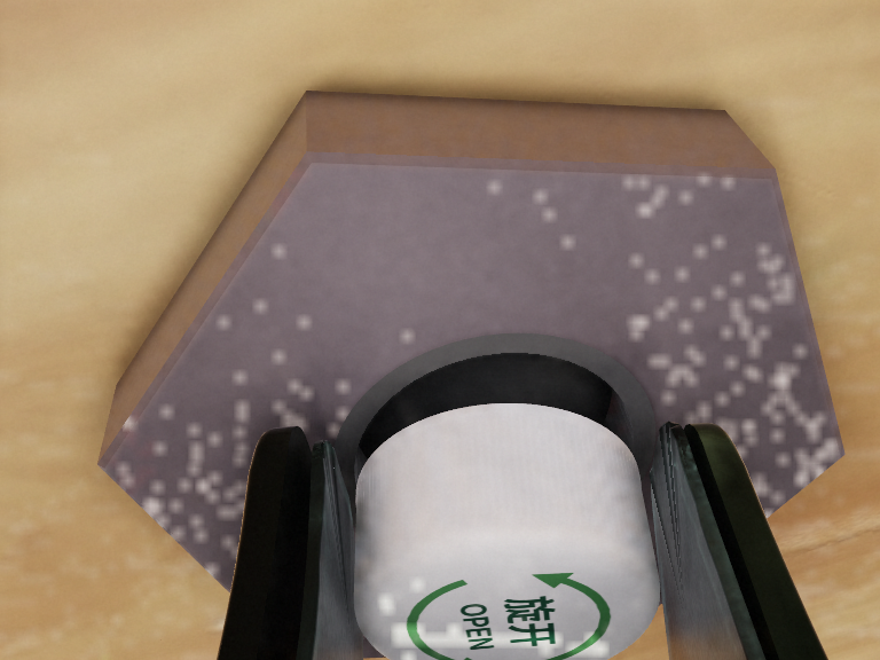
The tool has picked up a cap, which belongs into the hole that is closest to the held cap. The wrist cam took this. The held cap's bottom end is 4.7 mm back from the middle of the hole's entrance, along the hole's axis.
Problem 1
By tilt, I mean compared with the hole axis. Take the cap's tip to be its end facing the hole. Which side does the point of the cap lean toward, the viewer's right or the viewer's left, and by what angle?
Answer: The viewer's right, 7°
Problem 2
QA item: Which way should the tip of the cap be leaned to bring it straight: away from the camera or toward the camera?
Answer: The tip should be leaned 7° away from the camera.
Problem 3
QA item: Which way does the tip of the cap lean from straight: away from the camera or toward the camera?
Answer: The tip leans 7° toward the camera.
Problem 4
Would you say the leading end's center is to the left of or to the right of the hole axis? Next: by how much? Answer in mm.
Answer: Left, 0.5 mm
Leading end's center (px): (497, 493)
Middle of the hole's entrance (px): (495, 462)
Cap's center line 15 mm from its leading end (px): (508, 623)
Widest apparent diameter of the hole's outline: 281 px
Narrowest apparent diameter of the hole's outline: 196 px
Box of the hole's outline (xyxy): [354, 352, 633, 554]
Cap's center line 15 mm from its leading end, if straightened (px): (523, 610)
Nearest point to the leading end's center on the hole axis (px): (502, 494)
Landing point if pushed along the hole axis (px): (490, 462)
